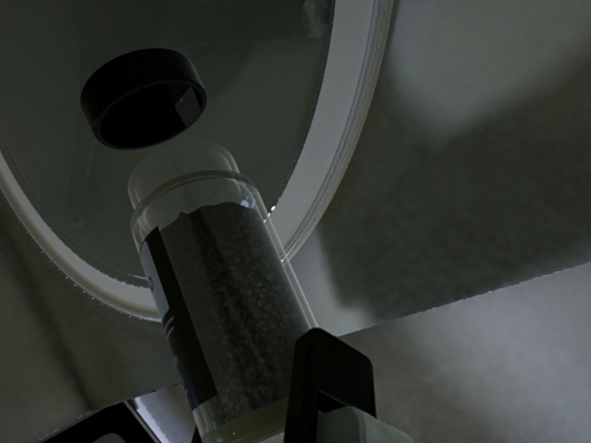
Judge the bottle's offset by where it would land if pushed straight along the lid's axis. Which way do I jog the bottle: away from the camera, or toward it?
away
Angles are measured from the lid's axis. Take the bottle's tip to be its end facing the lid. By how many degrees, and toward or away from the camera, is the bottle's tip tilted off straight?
18 degrees, away from the camera.
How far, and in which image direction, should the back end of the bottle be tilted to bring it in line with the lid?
3° to the right
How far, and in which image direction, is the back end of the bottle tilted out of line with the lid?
3° to the left
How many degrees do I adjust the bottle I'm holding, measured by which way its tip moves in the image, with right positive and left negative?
-3°
